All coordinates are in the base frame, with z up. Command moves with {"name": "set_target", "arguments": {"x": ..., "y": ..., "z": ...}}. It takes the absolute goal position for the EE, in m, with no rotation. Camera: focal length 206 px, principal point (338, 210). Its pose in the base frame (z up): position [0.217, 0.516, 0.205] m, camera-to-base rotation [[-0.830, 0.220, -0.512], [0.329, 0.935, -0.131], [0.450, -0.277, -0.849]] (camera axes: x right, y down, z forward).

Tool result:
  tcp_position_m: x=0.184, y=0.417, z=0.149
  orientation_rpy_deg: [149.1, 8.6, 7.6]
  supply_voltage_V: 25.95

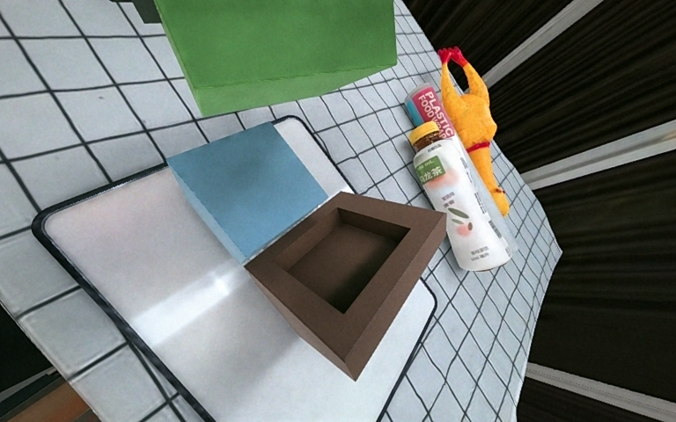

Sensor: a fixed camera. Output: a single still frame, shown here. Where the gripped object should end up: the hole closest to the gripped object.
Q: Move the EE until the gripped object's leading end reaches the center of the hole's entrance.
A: {"name": "set_target", "arguments": {"x": 0.152, "y": 0.491, "z": 0.090}}
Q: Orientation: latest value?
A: [149.1, 8.6, 7.6]
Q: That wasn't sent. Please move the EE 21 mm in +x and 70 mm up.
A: {"name": "set_target", "arguments": {"x": 0.205, "y": 0.417, "z": 0.219}}
